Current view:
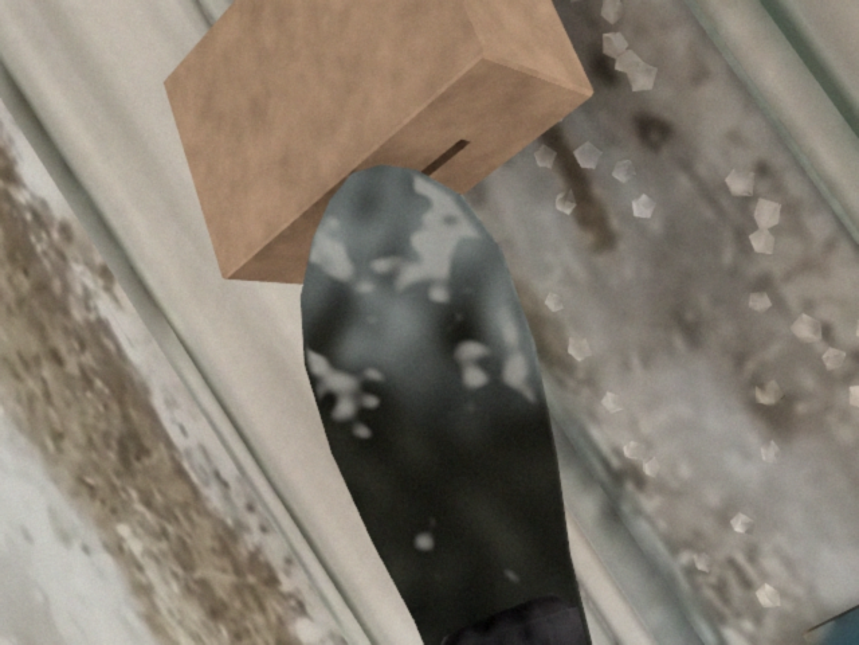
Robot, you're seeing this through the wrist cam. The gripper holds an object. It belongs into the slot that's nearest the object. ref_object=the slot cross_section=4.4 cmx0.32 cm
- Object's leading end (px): (354, 173)
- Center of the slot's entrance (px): (390, 202)
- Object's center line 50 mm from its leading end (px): (436, 429)
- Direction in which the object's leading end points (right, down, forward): [-0.29, -0.87, 0.40]
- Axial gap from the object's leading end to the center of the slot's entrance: 3.2 mm
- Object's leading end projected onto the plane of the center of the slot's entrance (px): (348, 158)
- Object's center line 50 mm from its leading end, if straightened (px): (448, 432)
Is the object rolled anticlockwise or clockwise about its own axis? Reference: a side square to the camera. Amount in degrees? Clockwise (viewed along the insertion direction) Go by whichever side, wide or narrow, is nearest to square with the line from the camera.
Anticlockwise, 29 degrees
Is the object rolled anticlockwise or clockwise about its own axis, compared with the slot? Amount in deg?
Clockwise, 11 degrees
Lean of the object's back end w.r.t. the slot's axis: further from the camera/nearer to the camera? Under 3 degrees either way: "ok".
Nearer
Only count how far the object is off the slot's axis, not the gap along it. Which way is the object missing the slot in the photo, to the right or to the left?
It's missing it to the left.
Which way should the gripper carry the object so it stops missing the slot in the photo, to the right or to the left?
It should carry it to the right.
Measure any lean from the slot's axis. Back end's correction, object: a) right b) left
a
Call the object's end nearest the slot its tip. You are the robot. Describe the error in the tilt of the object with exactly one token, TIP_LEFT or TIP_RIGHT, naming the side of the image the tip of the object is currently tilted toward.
TIP_RIGHT
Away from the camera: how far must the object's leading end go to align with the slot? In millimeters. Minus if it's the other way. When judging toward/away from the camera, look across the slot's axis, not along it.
22.5
